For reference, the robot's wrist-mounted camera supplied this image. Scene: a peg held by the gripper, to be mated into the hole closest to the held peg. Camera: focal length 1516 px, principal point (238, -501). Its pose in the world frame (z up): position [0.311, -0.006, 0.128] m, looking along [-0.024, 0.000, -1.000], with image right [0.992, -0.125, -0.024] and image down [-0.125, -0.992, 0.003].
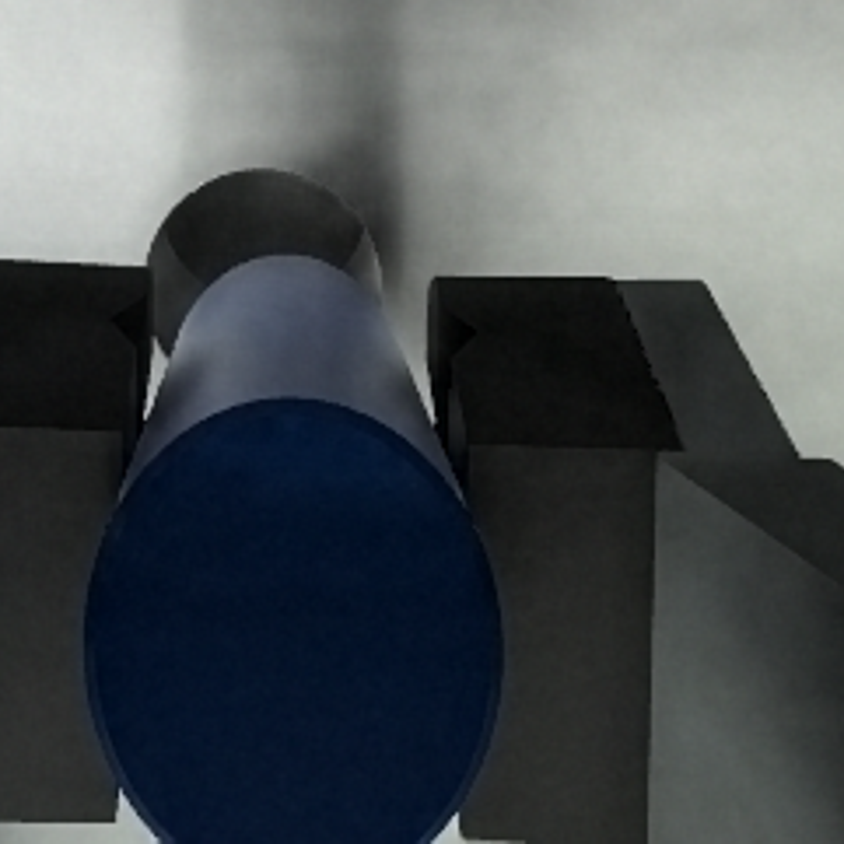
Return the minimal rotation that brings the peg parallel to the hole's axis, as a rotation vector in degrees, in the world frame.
[20, -2, 0]
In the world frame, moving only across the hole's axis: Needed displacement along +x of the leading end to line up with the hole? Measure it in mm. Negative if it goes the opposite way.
-1.2
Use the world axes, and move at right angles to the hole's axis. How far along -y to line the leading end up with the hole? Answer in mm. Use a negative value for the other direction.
-4.2
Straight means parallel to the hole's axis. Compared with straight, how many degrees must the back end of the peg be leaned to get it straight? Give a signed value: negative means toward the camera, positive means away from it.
+21°
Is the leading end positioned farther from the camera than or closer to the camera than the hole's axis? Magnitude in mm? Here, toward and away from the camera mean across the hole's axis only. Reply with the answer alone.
farther, 4.0 mm
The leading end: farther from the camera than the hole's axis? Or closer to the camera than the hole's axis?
farther
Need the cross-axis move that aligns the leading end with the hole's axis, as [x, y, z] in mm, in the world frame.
[-1.2, 4.2, 0.0]
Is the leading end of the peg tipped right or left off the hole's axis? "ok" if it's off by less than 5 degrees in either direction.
ok
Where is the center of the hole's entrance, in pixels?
(262, 288)
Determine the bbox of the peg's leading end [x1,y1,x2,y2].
[169, 253, 405, 522]
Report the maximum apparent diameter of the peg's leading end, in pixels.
269 px
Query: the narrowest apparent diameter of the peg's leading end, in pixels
234 px
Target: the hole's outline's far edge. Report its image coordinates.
(262, 406)
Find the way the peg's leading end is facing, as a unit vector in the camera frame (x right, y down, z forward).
[0.03, 0.35, 0.94]
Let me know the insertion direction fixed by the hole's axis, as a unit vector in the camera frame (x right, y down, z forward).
[0.02, 0.00, 1.00]
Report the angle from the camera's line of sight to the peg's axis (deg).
10 degrees
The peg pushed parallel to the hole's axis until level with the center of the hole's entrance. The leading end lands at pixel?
(286, 345)
